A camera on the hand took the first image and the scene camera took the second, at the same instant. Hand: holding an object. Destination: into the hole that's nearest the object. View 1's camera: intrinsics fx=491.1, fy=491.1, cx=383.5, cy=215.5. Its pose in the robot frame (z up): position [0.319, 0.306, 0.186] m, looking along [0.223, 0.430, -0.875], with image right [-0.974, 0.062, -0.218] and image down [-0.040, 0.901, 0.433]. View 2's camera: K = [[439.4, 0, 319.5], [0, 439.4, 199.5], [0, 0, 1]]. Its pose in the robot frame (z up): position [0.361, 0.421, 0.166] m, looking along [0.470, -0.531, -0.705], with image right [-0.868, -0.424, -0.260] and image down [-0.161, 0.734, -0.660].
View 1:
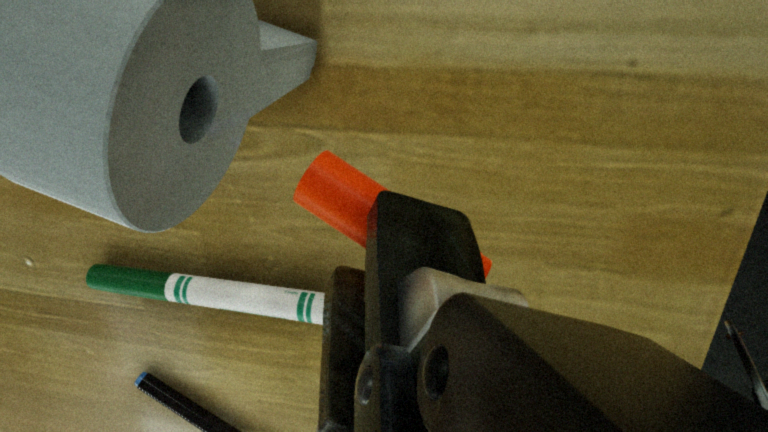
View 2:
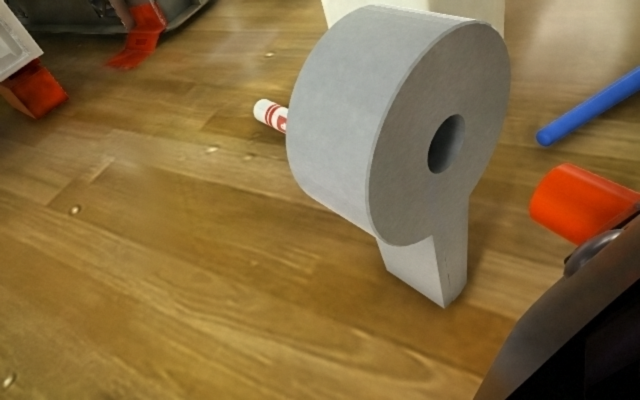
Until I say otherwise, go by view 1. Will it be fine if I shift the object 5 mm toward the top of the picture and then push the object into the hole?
No. Tilt the object's rear end 13° toward the top of the picture, pivoting on its leading end. Then make that move, and push it straight in.
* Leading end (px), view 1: [310, 175]
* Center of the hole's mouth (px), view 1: [199, 110]
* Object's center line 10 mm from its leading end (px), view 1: [346, 198]
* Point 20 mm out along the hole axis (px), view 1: [276, 138]
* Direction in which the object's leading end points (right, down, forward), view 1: [-0.83, -0.55, 0.05]
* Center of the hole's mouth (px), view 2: [447, 144]
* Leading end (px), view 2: [551, 193]
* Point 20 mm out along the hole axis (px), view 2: [516, 171]
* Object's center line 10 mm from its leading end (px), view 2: [595, 214]
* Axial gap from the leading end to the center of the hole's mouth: 31 mm
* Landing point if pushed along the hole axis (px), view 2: [436, 146]
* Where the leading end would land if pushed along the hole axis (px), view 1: [191, 130]
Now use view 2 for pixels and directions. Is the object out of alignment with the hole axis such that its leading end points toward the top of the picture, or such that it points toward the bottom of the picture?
Up
